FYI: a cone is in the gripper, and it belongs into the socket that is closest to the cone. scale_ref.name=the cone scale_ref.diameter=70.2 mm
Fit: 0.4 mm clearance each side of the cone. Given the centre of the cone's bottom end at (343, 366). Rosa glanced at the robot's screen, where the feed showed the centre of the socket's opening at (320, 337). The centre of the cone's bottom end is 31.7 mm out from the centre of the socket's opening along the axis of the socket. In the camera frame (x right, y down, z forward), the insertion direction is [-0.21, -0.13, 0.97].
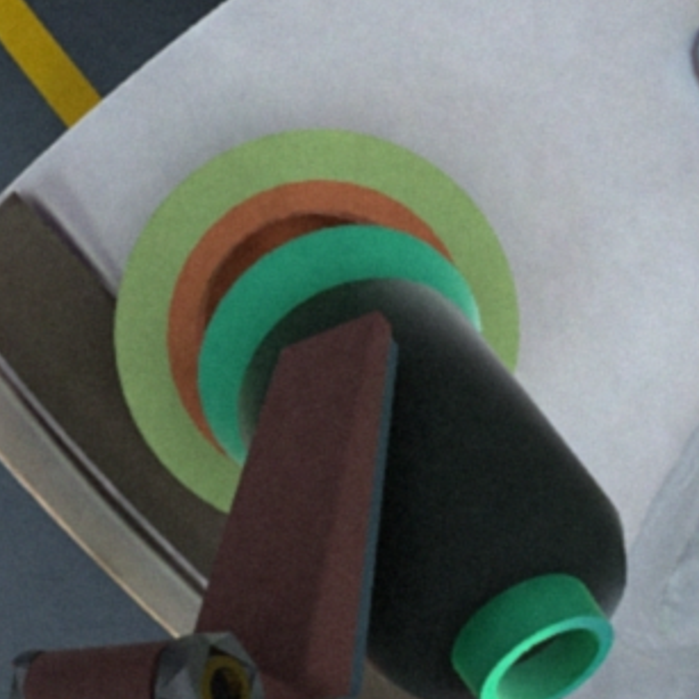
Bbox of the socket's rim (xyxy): [196, 209, 443, 460]
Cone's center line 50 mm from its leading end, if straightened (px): (373, 412)
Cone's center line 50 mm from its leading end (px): (422, 498)
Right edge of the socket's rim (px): (446, 334)
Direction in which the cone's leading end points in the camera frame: [-0.38, -0.46, 0.80]
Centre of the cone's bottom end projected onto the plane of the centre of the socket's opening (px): (331, 348)

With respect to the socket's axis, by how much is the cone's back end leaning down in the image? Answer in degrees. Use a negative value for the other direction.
21

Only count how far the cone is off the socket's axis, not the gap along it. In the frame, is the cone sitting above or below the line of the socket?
Below

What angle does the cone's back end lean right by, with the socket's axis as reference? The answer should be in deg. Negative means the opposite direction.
11

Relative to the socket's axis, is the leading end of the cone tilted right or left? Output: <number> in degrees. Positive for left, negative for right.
11
